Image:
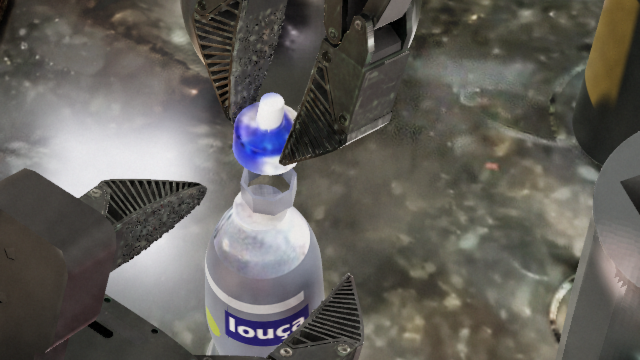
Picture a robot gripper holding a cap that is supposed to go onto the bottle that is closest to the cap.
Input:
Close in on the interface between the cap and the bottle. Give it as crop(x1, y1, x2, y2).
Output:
crop(190, 80, 340, 230)
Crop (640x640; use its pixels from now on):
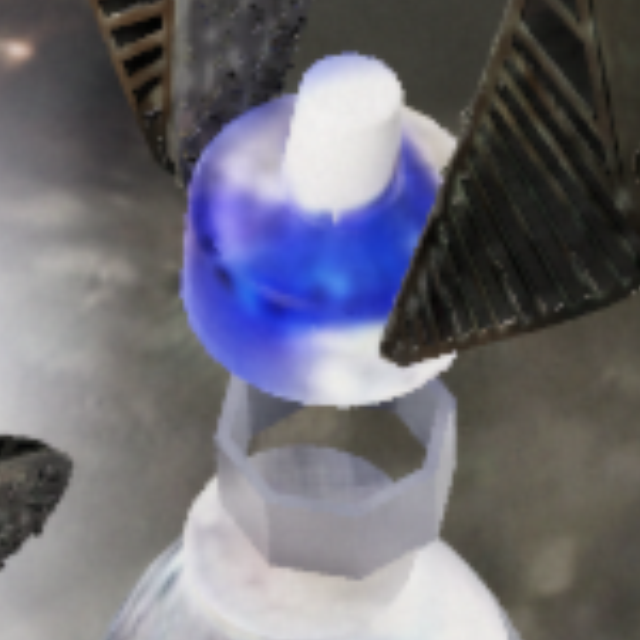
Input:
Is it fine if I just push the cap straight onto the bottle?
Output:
Not yet. Tilt the cap's back end 5.5 degrees to the left and 4.9 degrees toward the viewer, pivoting on its bottom. Move the cap 0.0050 m toward the viewer. Then push it straight on.
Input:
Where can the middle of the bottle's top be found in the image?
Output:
[334, 418]
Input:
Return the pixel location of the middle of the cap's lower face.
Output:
[329, 295]
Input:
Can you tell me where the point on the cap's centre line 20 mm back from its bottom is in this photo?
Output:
[343, 163]
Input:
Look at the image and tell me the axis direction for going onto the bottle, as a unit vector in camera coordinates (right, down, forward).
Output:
[0.00, 0.56, 0.83]
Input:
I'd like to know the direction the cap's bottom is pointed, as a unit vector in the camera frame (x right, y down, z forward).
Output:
[-0.09, 0.63, 0.77]
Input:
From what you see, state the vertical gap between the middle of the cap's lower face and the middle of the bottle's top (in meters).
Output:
0.0148
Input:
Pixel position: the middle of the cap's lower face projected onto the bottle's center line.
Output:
[331, 335]
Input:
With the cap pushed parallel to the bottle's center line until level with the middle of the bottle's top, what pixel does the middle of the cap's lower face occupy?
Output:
[332, 378]
